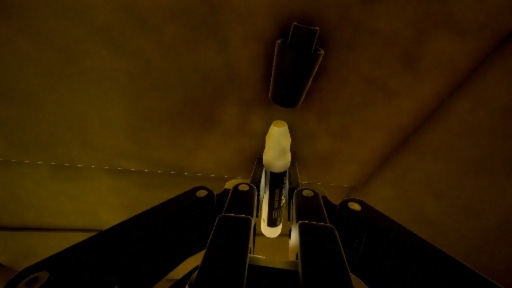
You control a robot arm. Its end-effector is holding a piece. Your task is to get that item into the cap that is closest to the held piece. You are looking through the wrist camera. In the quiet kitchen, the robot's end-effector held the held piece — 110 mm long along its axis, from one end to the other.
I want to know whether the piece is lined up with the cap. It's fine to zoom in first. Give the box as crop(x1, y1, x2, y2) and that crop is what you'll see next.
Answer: crop(210, 50, 350, 190)
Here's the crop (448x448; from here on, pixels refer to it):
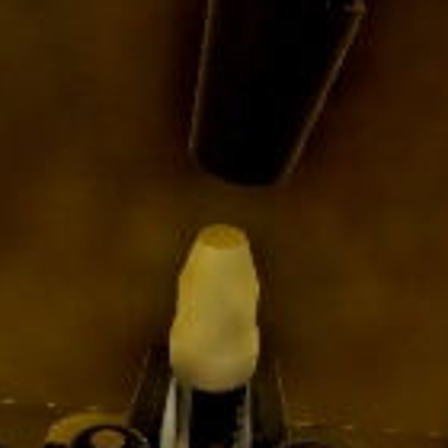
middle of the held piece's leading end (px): [222, 236]
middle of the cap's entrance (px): [239, 159]
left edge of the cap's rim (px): [191, 147]
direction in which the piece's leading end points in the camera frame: [-0.01, -0.80, -0.60]
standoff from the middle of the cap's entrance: 1.50 cm
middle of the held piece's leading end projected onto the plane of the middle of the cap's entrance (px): [246, 155]
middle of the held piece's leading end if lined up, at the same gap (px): [215, 242]

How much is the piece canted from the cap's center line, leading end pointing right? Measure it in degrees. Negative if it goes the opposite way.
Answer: -10

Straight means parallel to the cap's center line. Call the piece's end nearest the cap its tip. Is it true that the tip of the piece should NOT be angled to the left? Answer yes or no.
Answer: yes

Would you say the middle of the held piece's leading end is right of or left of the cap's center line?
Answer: right

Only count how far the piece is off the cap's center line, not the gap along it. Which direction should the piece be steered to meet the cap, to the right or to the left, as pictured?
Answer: It should be steered to the left.
